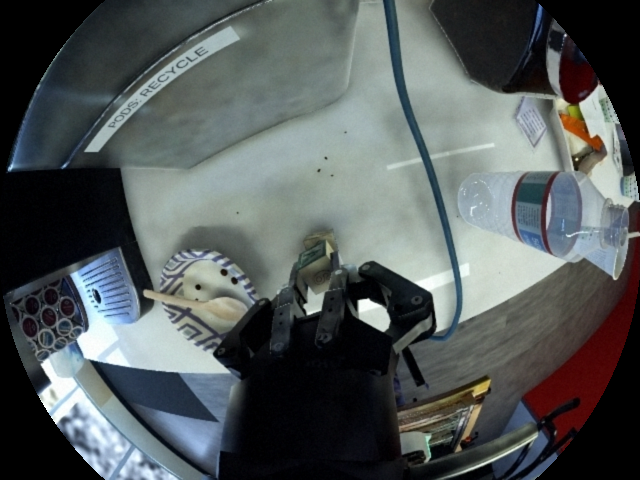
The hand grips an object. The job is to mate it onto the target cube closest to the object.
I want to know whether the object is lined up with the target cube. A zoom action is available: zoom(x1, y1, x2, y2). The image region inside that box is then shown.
zoom(270, 200, 370, 300)
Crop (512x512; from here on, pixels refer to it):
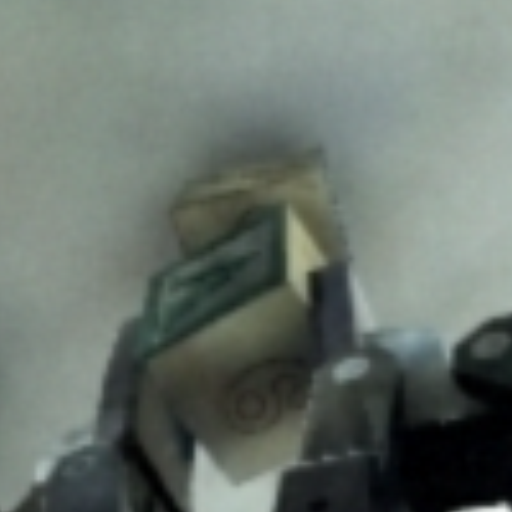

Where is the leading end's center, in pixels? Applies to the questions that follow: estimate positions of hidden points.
(259, 301)

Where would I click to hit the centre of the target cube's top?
(267, 263)

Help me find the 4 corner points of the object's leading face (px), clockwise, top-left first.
(147, 274), (284, 198), (370, 326), (237, 394)

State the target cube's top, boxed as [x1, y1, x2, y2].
[167, 166, 364, 356]

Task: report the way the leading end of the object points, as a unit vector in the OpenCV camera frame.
[0.02, -0.41, 0.91]

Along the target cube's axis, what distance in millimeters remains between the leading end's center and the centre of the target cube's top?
Unclear from this far: about 0 to 13 mm. A closer look would help.

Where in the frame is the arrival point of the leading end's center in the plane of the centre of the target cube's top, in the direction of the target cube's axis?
(261, 292)

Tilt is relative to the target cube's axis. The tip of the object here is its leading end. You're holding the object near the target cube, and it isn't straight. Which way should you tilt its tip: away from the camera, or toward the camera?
away

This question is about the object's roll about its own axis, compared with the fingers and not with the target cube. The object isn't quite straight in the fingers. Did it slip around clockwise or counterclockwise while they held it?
It slipped around counterclockwise, 8 degrees.

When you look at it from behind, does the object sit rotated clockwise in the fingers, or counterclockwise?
counterclockwise

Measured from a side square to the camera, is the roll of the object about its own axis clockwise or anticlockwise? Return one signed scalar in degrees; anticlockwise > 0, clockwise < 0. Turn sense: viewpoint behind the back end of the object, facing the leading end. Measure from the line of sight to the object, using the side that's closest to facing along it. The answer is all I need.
34

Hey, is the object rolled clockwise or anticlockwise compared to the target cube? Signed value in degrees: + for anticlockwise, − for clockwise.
16

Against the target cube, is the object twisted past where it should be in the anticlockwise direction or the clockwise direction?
anticlockwise

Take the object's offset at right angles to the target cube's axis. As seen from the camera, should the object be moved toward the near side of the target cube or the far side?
near

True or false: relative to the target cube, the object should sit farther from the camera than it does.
False
